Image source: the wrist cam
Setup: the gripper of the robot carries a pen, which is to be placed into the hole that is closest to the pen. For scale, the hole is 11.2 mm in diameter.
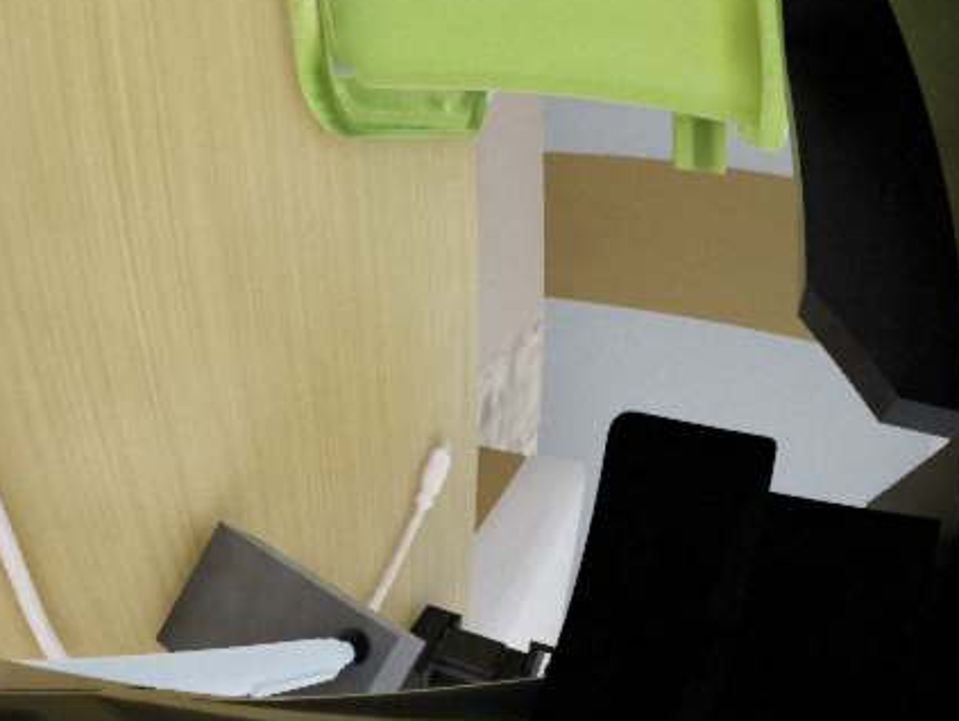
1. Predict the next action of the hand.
Tilt the pen's rear end 7° toward the top of the picture, pivoting on its leading end. Move the pen 0.2 cm toward the top of the picture and 0.1 cm nearer to the camera. Then guide it straight in.

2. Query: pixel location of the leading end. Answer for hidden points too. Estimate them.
(343,652)

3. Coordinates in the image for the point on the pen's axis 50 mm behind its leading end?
(245,669)

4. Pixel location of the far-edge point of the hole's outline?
(333,644)

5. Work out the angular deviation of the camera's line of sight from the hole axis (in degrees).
25°

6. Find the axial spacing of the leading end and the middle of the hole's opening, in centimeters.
0.2 cm

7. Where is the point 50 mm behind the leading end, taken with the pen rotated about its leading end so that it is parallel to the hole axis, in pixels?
(243,639)

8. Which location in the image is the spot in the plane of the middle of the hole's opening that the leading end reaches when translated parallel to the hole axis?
(346,653)

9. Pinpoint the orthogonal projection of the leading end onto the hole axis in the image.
(348,646)
